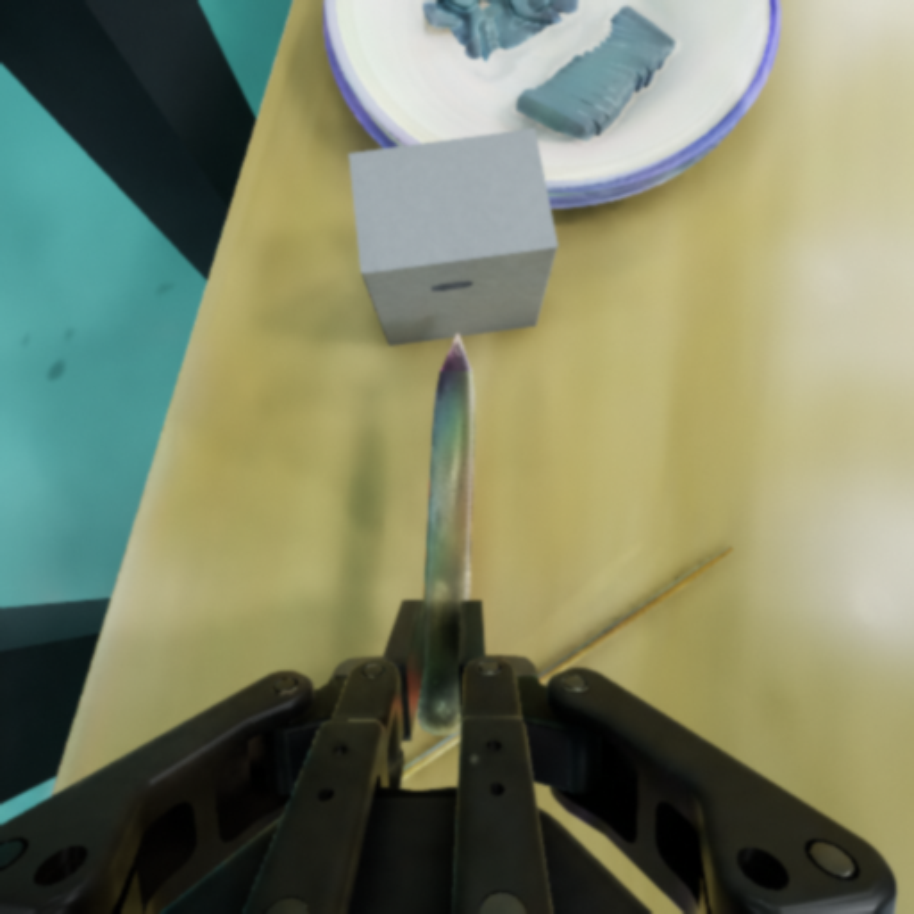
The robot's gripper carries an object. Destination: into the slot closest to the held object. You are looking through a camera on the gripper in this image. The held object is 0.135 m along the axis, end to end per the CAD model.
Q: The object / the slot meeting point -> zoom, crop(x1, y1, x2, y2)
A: crop(330, 210, 580, 460)
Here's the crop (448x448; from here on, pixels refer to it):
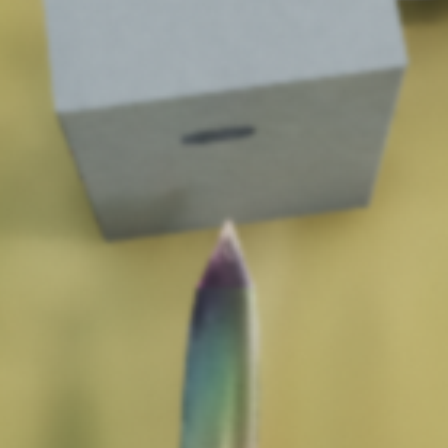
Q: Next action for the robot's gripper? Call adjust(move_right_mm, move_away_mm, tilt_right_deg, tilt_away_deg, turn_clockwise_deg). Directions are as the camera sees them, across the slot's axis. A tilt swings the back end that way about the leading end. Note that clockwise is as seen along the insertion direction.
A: adjust(0.3, -3.9, 10, 1, 0)
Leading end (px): (228, 220)
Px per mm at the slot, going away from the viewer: 2.6
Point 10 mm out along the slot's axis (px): (224, 179)
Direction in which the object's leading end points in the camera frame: [0.04, -0.97, 0.22]
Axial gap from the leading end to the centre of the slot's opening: 0.017 m
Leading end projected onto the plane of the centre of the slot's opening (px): (218, 145)
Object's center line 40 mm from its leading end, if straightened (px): (255, 407)
